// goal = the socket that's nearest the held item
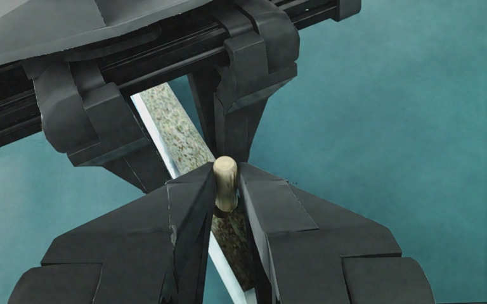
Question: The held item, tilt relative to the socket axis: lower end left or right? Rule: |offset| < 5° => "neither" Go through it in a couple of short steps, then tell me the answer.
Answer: Lower end at (227, 205)
20 mm back along its center line: (225, 171)
If it were straight, that would be at (217, 168)
The difference has a component of 7.1 px right
At about 2.93 px/mm, that's 7.1 / 2.93 = 2.4 mm
Its tail end leans asin(2.4 / 20) = 7° that way, so its lower end points left
Final answer: left
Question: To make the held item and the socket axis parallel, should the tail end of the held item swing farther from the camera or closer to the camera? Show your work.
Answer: Lower end at (227, 205)
20 mm back along its center line: (225, 171)
If it were straight, that would be at (217, 168)
The difference has a component of 4.6 px closer to the camera
At about 2.07 px/mm, that's 4.6 / 2.07 = 2.2 mm
Its tail end leans asin(2.2 / 20) = 6° that way, so its lower end points farther from the camera
Final answer: farther
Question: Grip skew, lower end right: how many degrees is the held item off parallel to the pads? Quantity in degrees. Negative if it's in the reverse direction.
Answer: 0
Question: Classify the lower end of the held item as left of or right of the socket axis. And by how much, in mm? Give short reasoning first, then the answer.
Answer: Lower end at (227, 205), socket at (223, 209)
Gap along the axis ≈ 1.4 mm
Pushed straight in, it lands at (227, 207)
Its miss has a component of 4.6 px right
Scale that way ≈ 2.68 px/mm
Offset = 4.6 / 2.68 = 1.7 mm
Final answer: right, 1.7 mm
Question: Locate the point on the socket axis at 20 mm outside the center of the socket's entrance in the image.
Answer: (213, 172)
